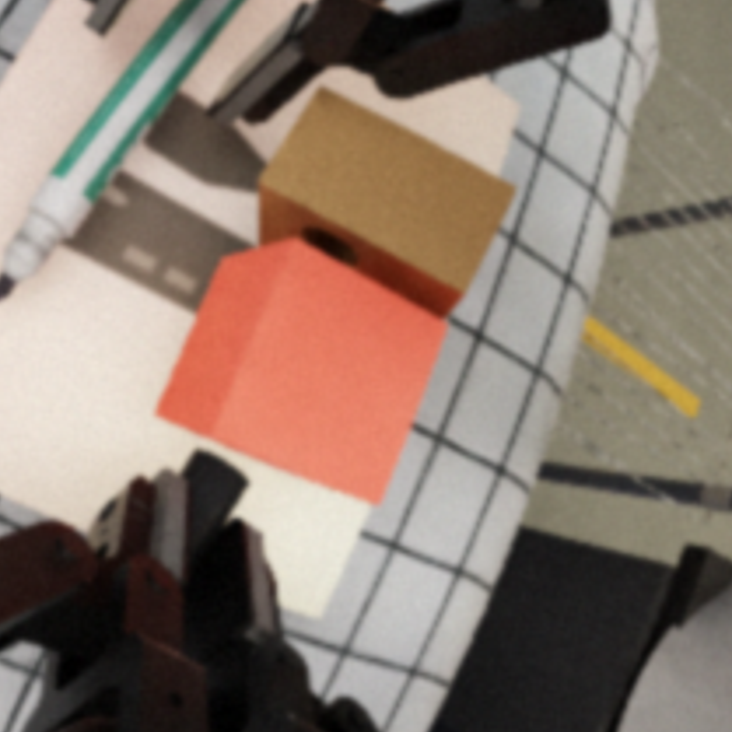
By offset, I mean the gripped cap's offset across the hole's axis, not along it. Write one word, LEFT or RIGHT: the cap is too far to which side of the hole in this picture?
RIGHT

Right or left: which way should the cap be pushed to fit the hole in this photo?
It should be pushed to the left.

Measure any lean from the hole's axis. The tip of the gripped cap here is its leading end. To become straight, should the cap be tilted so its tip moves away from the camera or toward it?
It should be tilted so its tip moves toward the camera.

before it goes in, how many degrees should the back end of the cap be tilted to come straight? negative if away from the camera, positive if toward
-9°
